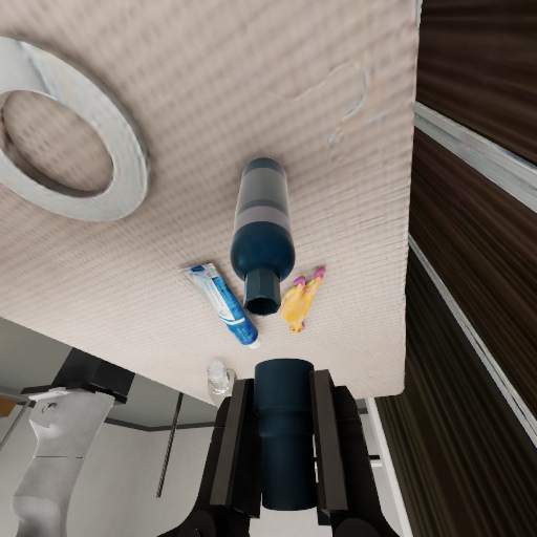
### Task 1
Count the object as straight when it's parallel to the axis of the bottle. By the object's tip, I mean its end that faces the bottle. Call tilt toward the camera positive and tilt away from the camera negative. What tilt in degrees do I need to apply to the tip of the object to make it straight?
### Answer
-4.7°
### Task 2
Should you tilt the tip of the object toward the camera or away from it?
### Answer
away
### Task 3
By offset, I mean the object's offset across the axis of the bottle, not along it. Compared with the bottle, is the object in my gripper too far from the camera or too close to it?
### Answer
It's too far from the camera.
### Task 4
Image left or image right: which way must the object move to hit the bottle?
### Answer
Image left
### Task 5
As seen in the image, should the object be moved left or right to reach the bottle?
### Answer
Left
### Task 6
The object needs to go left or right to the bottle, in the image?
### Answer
Left
